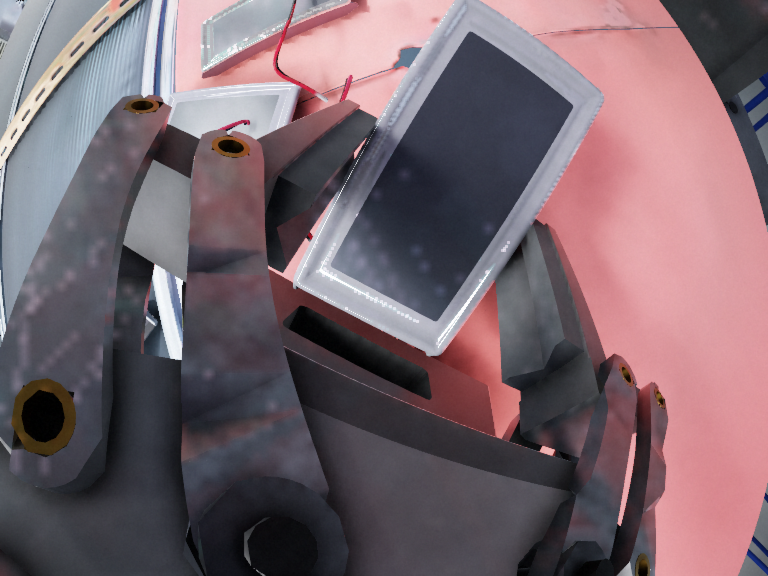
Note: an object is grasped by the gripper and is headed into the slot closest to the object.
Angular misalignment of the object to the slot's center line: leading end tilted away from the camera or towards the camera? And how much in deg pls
8° towards
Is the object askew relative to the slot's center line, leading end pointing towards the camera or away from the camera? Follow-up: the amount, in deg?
8° towards
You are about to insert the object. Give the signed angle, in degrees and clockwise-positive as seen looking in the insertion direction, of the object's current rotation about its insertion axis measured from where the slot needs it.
-3°
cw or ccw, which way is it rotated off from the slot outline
ccw
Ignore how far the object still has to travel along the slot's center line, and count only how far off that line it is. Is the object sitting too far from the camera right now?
Yes
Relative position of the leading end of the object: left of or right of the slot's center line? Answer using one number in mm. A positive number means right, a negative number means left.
-6
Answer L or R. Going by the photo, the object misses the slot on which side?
L
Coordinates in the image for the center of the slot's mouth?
(362, 351)
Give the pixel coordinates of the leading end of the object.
(363, 323)
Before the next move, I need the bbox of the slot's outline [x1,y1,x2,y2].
[283, 306, 430, 399]
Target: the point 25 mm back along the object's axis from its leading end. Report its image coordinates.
(398, 265)
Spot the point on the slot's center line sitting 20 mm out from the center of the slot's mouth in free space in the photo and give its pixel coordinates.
(390, 312)
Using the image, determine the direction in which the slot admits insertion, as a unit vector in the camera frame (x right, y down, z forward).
[-0.49, 0.75, 0.46]
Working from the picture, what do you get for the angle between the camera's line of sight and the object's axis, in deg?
64
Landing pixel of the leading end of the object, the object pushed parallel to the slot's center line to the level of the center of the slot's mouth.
(355, 335)
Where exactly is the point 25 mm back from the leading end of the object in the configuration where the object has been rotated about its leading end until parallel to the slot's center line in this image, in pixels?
(398, 269)
